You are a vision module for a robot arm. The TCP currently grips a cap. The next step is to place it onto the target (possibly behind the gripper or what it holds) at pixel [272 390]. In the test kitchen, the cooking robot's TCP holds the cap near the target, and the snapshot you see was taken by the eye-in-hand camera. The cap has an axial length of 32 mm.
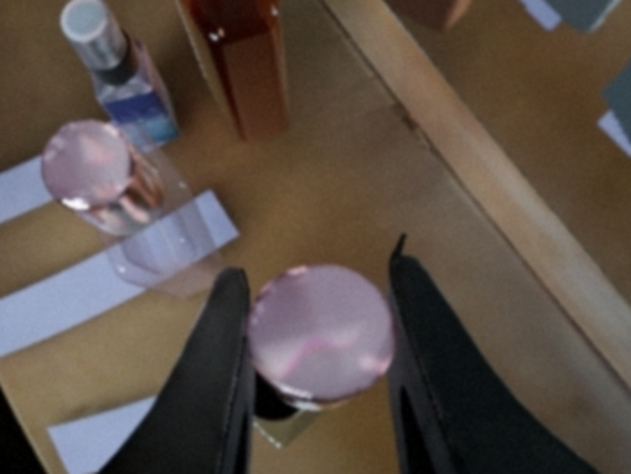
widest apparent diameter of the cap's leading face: 117 px
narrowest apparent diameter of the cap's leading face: 106 px
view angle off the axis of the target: 6°
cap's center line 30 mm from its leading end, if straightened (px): (318, 366)
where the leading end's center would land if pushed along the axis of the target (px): (316, 352)
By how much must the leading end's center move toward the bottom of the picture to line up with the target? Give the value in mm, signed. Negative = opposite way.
7.7
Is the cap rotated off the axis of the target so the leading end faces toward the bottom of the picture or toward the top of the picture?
down
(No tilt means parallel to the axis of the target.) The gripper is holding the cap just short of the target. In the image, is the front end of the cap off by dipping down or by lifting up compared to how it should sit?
down
